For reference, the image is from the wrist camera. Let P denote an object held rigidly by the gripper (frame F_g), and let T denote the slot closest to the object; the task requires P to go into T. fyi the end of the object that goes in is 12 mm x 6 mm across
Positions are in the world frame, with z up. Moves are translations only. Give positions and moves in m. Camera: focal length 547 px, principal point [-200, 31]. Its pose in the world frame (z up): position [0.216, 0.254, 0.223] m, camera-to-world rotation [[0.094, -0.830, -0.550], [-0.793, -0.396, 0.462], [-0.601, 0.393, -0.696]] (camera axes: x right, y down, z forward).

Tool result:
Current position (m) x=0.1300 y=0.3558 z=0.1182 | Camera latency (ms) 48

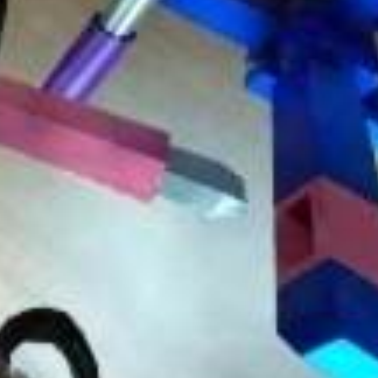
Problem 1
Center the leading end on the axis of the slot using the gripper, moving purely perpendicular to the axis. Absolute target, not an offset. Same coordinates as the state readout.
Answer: x=0.1289 y=0.3560 z=0.1158
